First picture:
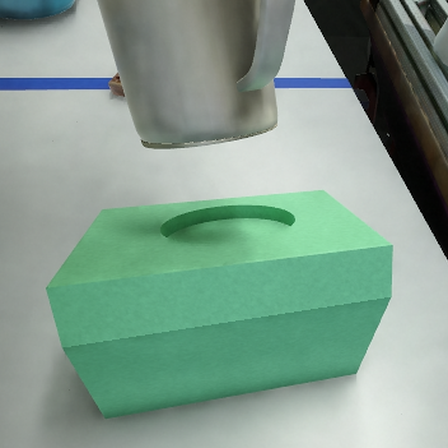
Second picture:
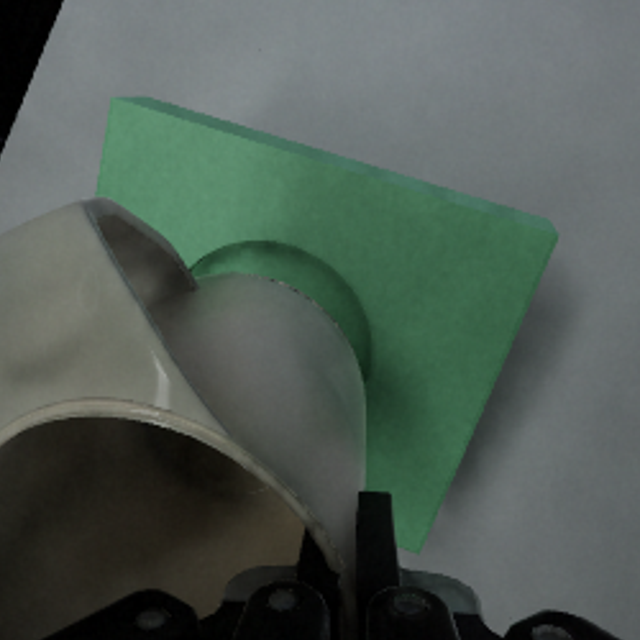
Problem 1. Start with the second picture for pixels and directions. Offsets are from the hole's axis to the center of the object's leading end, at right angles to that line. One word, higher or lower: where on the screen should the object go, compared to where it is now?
lower

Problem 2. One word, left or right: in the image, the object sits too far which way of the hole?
right

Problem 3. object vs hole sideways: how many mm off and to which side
6.5 mm, right

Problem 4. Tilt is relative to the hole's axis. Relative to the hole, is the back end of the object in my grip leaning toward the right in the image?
Yes
